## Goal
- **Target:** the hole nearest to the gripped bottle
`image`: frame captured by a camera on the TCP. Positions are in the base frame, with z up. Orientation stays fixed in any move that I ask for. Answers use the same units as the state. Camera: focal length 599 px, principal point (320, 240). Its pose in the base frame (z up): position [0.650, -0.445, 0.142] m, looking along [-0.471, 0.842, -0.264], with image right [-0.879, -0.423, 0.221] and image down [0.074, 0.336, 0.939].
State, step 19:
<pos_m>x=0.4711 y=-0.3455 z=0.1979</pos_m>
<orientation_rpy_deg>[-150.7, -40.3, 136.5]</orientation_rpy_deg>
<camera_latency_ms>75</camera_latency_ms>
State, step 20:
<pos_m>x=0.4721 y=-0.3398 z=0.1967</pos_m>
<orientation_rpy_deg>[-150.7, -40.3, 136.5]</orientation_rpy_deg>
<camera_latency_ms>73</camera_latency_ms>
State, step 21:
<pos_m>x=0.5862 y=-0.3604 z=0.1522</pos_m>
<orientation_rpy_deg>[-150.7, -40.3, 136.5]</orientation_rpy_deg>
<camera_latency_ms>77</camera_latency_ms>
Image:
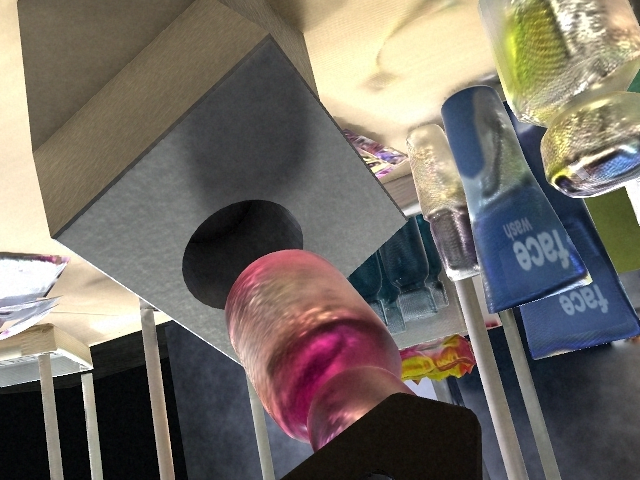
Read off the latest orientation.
[-150.7, -40.3, 136.5]
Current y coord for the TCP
-0.3604 m
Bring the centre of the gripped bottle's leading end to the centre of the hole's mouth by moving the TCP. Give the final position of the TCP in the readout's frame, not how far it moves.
x=0.5922 y=-0.3554 z=0.1373
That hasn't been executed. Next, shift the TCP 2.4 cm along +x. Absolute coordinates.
x=0.6102 y=-0.3604 z=0.1522
